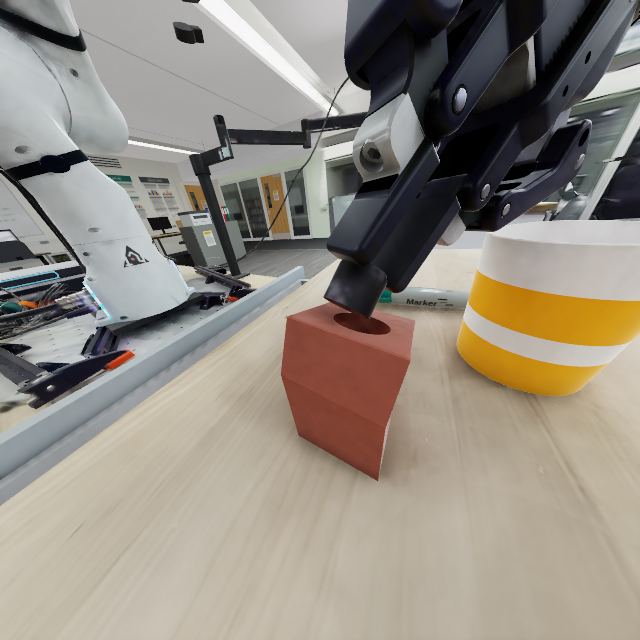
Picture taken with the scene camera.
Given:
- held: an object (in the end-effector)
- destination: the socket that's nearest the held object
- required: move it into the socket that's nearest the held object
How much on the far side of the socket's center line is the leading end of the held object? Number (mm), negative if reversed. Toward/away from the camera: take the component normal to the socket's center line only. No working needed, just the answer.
-2.2
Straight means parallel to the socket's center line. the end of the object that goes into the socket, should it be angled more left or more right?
right
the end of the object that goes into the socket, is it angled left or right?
left
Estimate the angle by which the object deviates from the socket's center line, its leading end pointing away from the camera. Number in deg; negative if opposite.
-19
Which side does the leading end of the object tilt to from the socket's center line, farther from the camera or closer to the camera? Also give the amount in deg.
Closer, 19 degrees
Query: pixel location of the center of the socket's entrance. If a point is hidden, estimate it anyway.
[361, 322]
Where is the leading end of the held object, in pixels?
[345, 308]
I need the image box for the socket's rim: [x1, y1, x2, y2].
[333, 312, 390, 334]
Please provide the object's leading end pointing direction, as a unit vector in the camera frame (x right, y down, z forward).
[-0.44, 0.90, 0.04]
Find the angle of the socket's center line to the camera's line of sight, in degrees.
73 degrees
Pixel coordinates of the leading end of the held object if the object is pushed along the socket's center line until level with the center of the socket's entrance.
[343, 319]
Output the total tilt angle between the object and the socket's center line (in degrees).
23 degrees
